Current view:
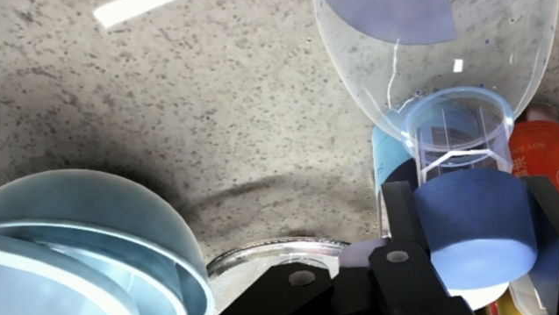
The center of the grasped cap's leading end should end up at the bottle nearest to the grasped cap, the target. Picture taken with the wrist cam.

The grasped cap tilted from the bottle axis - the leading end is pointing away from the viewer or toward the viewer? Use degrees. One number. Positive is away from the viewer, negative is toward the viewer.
-5
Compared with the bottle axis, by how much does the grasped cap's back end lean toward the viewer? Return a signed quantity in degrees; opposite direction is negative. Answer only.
-5
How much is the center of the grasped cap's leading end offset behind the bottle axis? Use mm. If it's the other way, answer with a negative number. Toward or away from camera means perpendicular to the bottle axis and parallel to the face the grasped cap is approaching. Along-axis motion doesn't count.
2.1
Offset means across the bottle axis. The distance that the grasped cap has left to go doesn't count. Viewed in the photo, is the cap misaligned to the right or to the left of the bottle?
Left
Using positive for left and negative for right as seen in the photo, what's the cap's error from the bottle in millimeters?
+0.6 mm
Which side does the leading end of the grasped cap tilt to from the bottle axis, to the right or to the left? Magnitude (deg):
0 deg
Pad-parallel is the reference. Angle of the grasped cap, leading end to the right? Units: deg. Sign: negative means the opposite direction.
1
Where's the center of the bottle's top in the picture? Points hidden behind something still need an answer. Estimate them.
(465, 180)
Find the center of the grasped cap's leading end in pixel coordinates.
(466, 201)
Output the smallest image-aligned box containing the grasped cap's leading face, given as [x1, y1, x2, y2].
[407, 167, 526, 229]
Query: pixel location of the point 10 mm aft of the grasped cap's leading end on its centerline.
(471, 235)
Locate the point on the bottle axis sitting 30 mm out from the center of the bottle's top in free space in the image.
(482, 282)
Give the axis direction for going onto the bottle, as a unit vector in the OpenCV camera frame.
[-0.04, -0.82, 0.58]
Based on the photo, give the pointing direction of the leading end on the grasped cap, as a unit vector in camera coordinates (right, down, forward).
[-0.05, -0.86, 0.51]
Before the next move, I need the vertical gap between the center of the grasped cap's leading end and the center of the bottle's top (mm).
5.2
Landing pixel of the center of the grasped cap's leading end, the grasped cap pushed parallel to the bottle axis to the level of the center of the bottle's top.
(463, 185)
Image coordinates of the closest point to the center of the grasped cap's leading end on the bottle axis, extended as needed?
(468, 196)
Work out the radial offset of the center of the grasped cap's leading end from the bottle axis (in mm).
2.1
